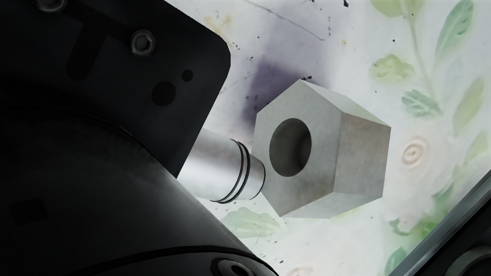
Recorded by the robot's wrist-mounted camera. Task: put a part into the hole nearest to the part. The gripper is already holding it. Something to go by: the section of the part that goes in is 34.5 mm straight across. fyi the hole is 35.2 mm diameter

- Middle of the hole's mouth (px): [289, 147]
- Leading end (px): [251, 179]
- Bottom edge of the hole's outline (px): [284, 176]
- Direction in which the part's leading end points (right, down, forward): [0.75, 0.31, 0.59]
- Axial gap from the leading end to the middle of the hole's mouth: 21 mm
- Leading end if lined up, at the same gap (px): [262, 142]
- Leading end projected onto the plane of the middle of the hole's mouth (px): [277, 182]

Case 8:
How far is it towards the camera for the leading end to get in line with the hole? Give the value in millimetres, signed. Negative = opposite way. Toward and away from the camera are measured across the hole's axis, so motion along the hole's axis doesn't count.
+5

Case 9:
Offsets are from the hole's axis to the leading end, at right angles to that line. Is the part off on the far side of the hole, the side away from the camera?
Yes

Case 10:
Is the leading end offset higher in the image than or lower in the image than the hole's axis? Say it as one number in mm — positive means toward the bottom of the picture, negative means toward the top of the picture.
+22

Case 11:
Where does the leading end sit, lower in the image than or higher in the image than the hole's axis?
Lower

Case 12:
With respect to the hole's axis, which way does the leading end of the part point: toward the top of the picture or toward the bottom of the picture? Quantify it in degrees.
9° down
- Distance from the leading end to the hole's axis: 22 mm
